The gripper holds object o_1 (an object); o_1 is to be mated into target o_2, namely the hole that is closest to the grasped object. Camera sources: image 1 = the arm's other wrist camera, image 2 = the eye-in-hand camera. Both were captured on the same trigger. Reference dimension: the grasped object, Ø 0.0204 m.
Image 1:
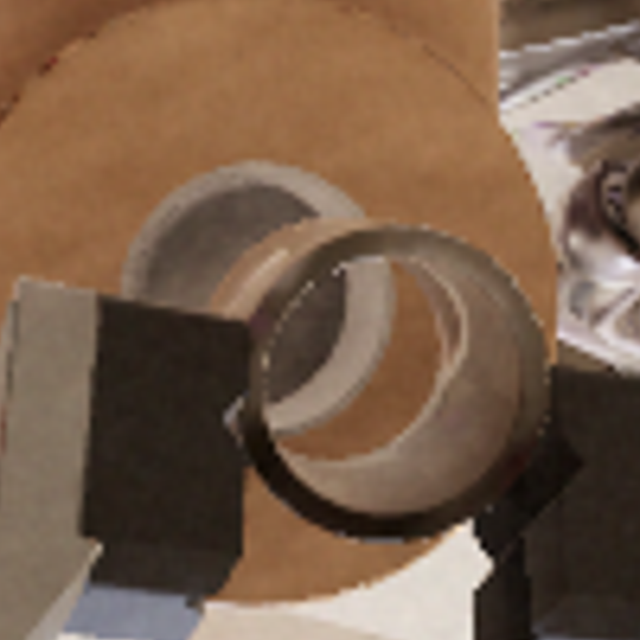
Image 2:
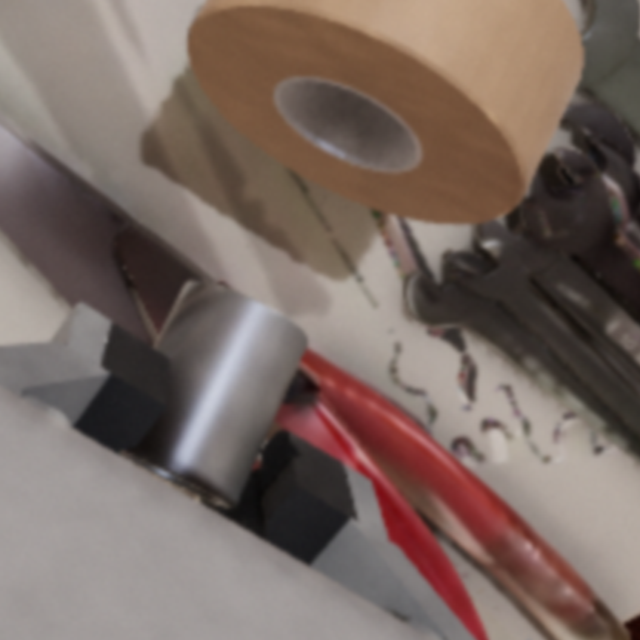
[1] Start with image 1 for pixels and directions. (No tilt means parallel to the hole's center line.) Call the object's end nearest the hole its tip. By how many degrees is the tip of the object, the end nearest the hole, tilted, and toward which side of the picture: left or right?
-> 3° to the right

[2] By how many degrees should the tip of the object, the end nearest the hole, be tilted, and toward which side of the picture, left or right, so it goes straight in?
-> 3° to the left

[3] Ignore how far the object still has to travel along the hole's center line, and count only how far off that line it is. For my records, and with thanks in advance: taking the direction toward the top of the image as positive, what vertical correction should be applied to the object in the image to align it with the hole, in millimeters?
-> +2.0 mm

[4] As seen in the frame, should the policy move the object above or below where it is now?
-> Above

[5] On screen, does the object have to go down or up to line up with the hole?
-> Up
